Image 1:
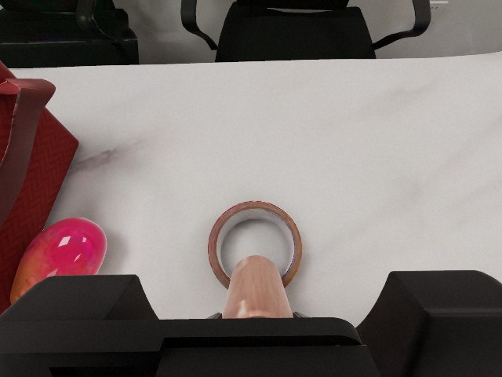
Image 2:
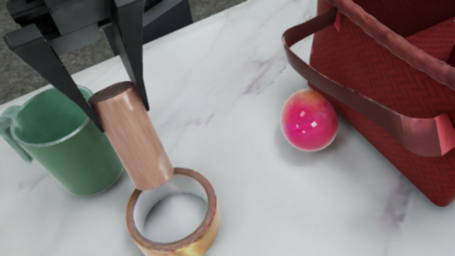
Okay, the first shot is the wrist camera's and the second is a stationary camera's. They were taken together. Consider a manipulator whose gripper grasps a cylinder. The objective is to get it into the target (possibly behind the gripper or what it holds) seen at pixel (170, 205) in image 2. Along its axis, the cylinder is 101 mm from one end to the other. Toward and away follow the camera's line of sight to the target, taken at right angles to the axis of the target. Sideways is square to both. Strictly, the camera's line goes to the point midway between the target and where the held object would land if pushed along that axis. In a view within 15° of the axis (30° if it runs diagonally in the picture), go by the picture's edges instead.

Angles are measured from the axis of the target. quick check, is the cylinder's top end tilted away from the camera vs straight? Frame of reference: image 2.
yes
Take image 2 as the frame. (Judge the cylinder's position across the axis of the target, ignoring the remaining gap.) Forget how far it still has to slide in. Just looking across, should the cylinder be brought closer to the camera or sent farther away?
closer
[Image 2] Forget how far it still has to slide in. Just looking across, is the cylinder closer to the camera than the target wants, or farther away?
farther away
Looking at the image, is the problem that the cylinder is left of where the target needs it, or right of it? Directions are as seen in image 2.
It's left of it.
